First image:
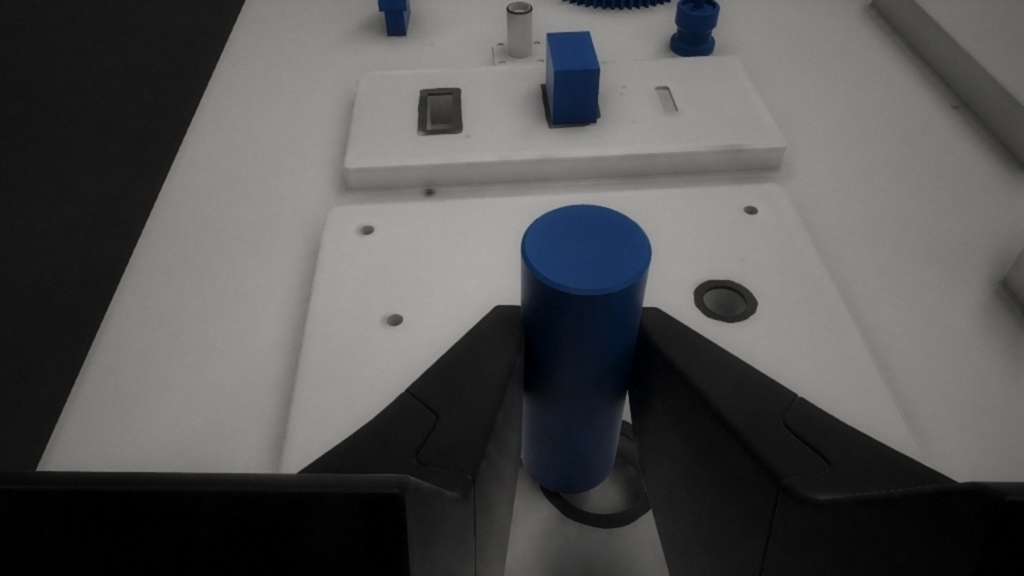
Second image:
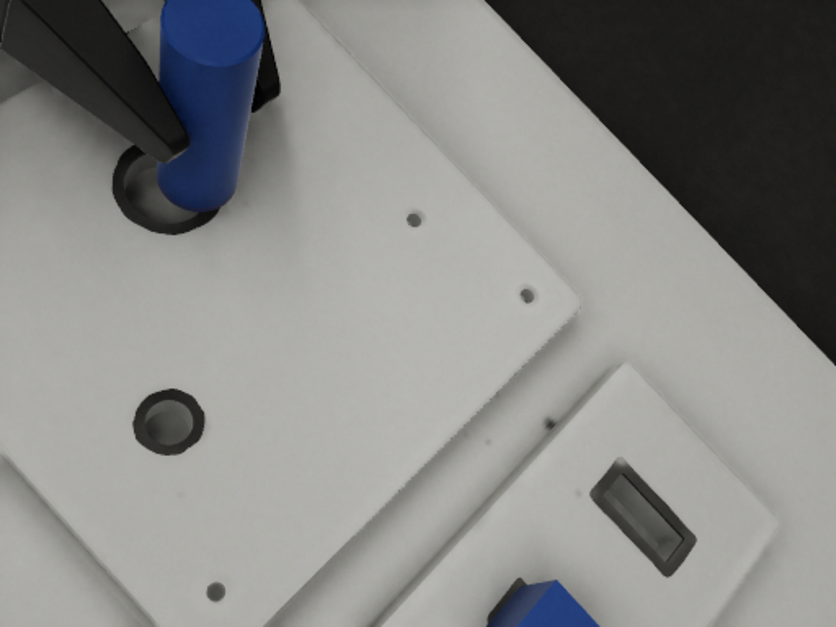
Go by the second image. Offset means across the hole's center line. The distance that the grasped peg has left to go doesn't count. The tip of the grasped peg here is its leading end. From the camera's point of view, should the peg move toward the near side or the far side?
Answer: Toward the near side.
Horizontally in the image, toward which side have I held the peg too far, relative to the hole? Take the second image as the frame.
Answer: The right.
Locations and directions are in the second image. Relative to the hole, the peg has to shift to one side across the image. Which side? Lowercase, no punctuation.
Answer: left
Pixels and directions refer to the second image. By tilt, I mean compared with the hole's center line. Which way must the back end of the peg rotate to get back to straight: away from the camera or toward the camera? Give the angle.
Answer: Toward the camera, 2°
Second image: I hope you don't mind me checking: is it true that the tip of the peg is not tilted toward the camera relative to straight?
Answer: No
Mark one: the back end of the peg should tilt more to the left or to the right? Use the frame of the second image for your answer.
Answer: right
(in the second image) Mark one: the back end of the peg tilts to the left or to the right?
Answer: left
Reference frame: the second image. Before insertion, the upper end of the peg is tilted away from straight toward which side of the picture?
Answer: Left
